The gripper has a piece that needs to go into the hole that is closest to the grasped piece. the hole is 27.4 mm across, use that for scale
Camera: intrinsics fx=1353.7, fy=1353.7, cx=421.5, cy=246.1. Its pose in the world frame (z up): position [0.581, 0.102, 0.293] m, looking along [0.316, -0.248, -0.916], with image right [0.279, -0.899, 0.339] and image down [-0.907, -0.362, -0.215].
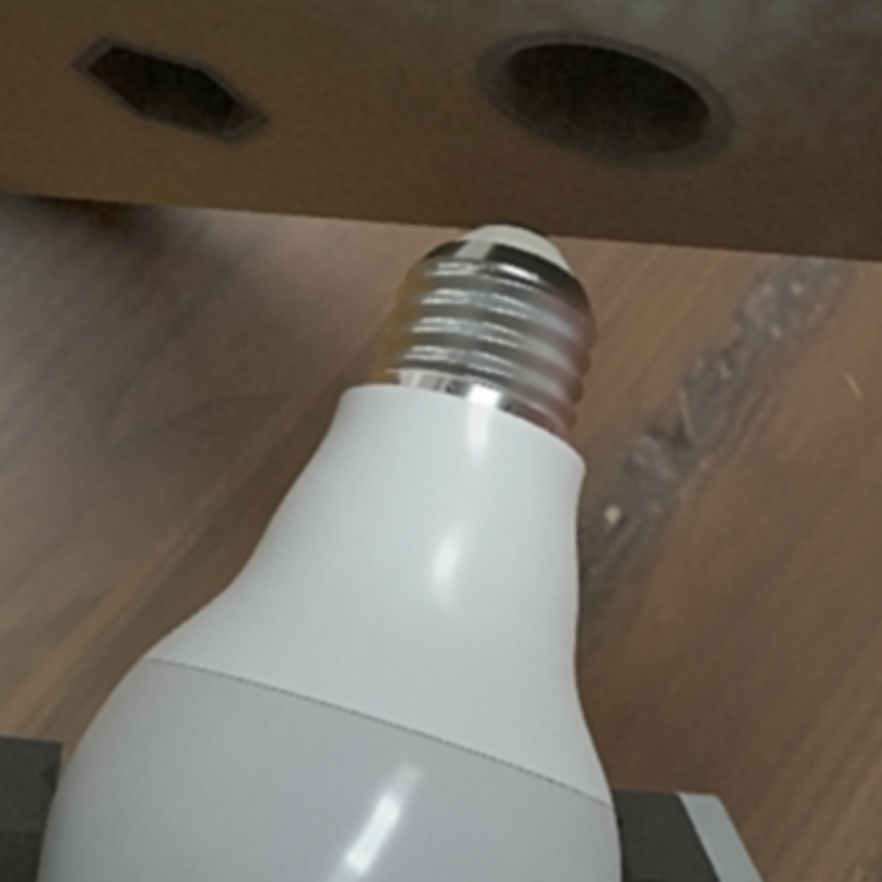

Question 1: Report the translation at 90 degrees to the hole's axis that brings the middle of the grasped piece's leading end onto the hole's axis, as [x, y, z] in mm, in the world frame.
[0.0, -2.7, 8.2]
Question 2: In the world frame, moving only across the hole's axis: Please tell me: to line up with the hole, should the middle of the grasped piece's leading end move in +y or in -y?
-y
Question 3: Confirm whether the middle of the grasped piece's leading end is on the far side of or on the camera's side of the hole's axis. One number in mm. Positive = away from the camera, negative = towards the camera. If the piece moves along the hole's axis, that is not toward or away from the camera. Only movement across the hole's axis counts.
6.8
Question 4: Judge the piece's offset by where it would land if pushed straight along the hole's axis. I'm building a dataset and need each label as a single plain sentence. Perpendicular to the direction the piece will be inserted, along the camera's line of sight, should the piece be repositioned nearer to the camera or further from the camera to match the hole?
It should be repositioned nearer to the camera.
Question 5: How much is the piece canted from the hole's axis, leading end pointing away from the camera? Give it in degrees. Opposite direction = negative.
5
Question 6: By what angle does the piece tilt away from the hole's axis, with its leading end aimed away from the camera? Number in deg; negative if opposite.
5
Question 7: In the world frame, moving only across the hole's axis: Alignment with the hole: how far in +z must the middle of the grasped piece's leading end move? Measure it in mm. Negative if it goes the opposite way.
8.2
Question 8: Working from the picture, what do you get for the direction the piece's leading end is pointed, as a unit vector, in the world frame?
[1.00, -0.04, -0.08]
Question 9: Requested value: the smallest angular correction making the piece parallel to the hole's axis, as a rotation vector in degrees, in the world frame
[0, -4, 2]
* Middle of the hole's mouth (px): (601, 101)
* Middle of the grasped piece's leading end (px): (520, 233)
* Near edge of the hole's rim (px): (617, 51)
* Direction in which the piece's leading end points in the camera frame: [0.28, -0.87, 0.39]
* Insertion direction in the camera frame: [0.28, -0.91, 0.32]
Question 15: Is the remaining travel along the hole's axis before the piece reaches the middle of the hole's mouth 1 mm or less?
No
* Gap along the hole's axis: 17.3 mm
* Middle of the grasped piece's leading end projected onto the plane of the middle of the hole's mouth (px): (554, 113)
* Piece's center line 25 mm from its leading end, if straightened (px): (467, 421)
